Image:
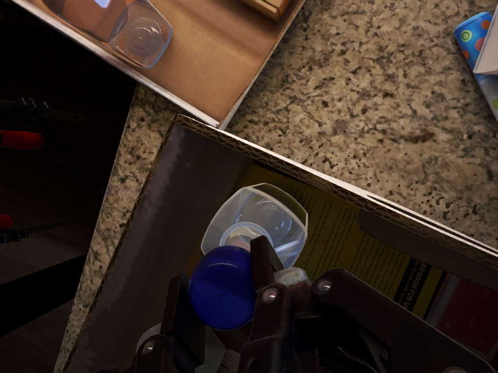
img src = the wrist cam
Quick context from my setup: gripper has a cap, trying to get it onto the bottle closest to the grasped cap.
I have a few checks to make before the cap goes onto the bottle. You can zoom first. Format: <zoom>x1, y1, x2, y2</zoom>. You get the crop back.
<zoom>160, 190, 310, 340</zoom>
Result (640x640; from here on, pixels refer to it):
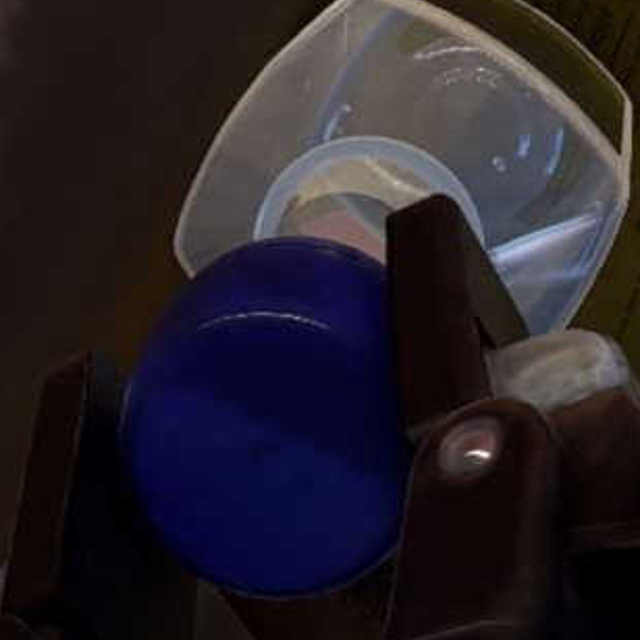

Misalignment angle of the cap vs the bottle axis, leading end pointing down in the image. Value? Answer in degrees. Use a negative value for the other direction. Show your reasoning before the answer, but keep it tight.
Leading end at (301, 370)
20 mm back along its center line: (273, 452)
If it were straight, that would be at (259, 425)
The difference has a component of 26.9 px down in the image
At about 10.63 px/mm, that's 26.9 / 10.63 = 2.5 mm
Its back end leans asin(2.5 / 20) = 7° that way, so its leading end points up in the image
Answer: -7

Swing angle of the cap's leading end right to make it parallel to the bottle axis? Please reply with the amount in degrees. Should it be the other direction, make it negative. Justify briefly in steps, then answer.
Leading end at (301, 370)
20 mm back along its center line: (273, 452)
If it were straight, that would be at (259, 425)
The difference has a component of 13.1 px right
At about 10.55 px/mm, that's 13.1 / 10.55 = 1.2 mm
Its back end leans asin(1.2 / 20) = 3° that way, so its leading end points left
Answer: 3

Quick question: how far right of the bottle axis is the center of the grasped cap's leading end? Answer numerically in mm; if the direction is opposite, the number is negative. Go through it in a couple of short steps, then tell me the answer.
Leading end at (301, 370), bottle at (345, 279)
Gap along the axis ≈ 46.6 mm
Pushed straight on, it lands at (369, 280)
Its miss has a component of 23.8 px right
Scale that way ≈ 7.54 px/mm
Offset = 23.8 / 7.54 = 3.2 mm
Answer: 3.2
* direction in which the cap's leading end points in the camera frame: [0.08, -0.16, 0.98]
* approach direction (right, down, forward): [0.15, -0.03, 0.99]
